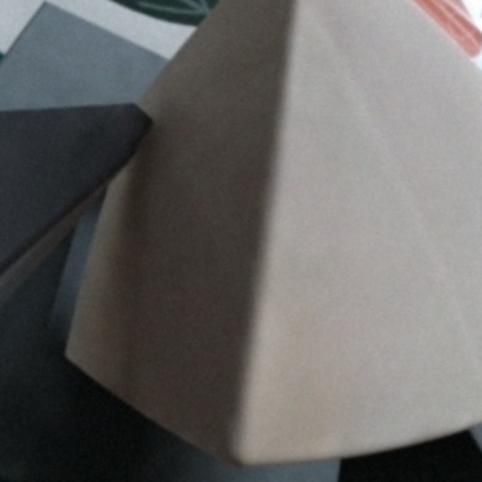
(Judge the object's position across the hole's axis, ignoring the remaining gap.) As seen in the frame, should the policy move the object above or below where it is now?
Above

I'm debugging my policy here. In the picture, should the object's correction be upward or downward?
Upward

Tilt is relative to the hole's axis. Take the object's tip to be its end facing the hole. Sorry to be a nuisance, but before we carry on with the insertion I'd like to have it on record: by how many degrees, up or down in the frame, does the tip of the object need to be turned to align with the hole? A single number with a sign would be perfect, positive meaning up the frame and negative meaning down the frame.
-7°

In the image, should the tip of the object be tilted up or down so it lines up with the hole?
down

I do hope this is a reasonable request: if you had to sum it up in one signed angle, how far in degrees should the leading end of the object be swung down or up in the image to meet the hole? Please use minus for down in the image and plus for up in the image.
-7°

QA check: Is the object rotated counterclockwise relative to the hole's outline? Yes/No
Yes

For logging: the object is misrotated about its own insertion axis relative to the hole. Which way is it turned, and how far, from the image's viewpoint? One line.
counterclockwise 2 degrees
